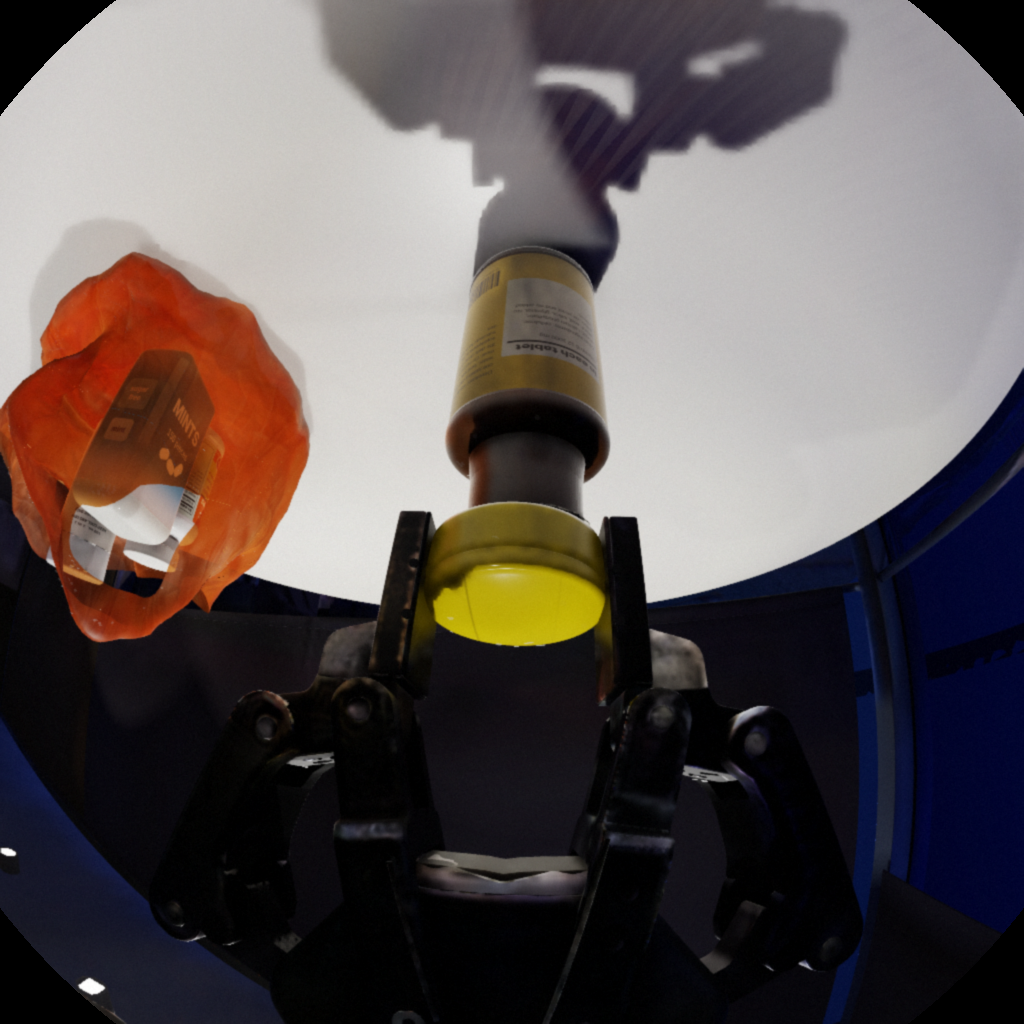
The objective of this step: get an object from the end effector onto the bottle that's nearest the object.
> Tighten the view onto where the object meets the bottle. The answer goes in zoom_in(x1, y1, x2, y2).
zoom_in(380, 340, 730, 690)
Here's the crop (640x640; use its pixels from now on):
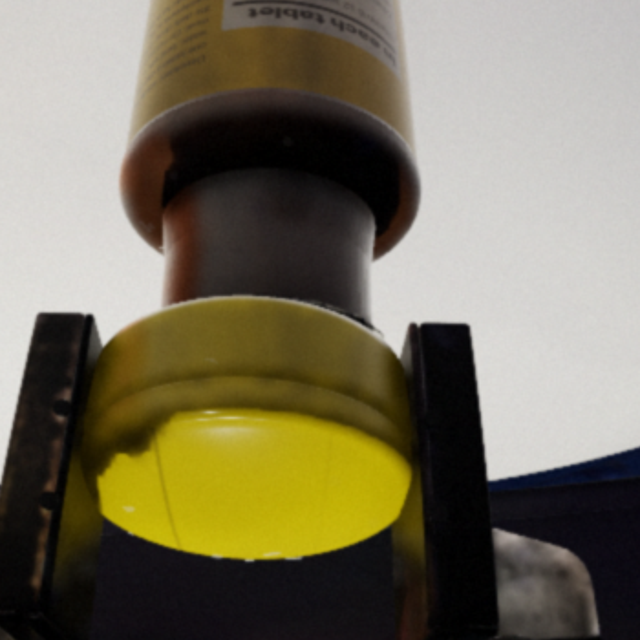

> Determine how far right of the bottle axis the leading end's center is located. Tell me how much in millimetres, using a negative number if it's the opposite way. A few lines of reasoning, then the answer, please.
Leading end at [249, 396], bottle at [264, 353]
Gap along the axis ≈ 12.8 mm
Pushed straight on, it lands at [253, 305]
Its miss has a component of 13.0 px left
Scale that way ≈ 7.06 px/mm
Offset = 13.0 / 7.06 = 1.8 mm
Answer: -1.8

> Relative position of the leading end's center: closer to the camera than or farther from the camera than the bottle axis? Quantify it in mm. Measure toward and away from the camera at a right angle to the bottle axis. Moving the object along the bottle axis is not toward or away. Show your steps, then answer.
Leading end at [249, 396], bottle at [264, 353]
Gap along the axis ≈ 12.8 mm
Pushed straight on, it lands at [253, 305]
Its miss has a component of 46.5 px closer to the camera
Scale that way ≈ 2.89 px/mm
Offset = 46.5 / 2.89 = 16.1 mm
Answer: closer, 16.1 mm

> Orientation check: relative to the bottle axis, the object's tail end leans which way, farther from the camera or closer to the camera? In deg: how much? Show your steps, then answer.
If it were straight, the object would be seen about 70° from end-on
It's seen about 57° from end-on
Its tail end leans 70 - 57 = 13° closer to the camera, so its leading end points farther from the camera
Answer: closer, 13°
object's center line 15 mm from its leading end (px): [244, 504]
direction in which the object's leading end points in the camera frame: [0.04, -0.78, 0.62]
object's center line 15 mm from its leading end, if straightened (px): [245, 513]
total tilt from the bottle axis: 13°
